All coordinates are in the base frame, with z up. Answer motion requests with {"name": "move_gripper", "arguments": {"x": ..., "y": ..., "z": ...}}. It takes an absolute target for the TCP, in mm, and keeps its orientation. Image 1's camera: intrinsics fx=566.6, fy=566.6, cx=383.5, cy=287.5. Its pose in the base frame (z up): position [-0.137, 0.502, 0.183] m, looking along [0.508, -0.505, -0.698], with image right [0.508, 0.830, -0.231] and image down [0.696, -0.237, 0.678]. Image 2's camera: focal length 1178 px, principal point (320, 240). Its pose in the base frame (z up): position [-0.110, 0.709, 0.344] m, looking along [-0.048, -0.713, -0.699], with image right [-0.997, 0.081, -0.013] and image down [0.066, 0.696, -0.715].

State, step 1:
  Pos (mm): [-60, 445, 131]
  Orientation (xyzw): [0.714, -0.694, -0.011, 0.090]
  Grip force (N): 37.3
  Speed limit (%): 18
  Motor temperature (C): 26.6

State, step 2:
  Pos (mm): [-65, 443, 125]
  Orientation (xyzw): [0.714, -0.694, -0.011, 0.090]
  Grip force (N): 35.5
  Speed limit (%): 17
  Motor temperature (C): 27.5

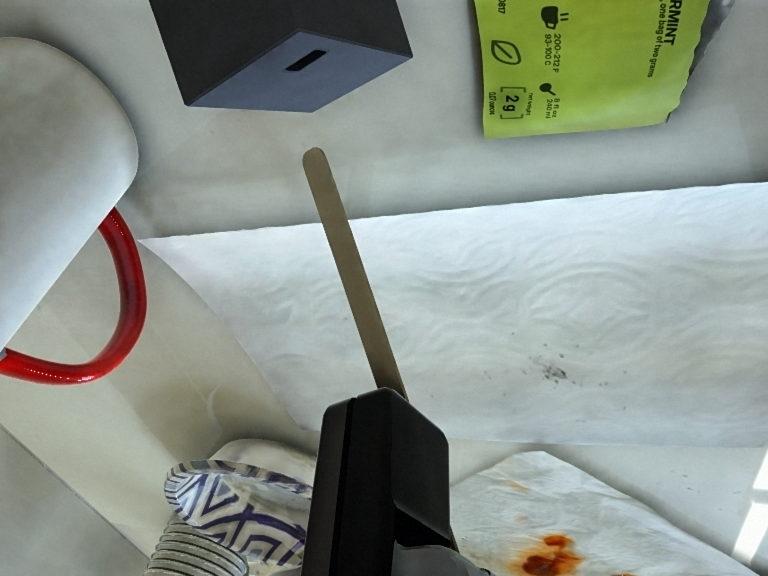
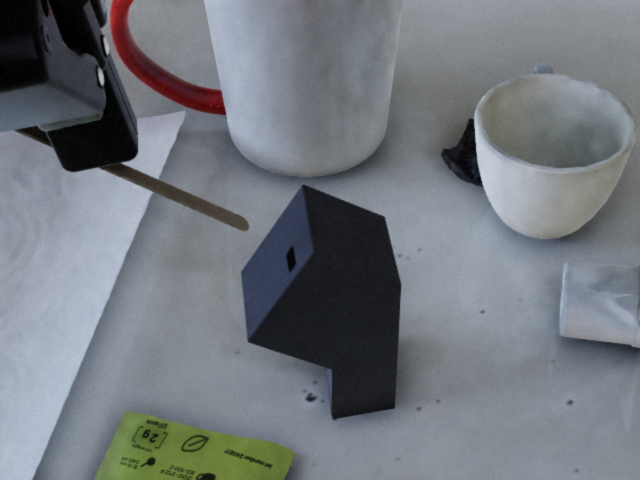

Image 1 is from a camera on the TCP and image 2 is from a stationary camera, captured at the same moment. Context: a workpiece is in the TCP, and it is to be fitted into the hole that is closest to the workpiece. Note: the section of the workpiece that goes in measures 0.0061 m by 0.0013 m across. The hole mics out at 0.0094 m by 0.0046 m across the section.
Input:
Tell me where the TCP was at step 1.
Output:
[-60, 445, 131]
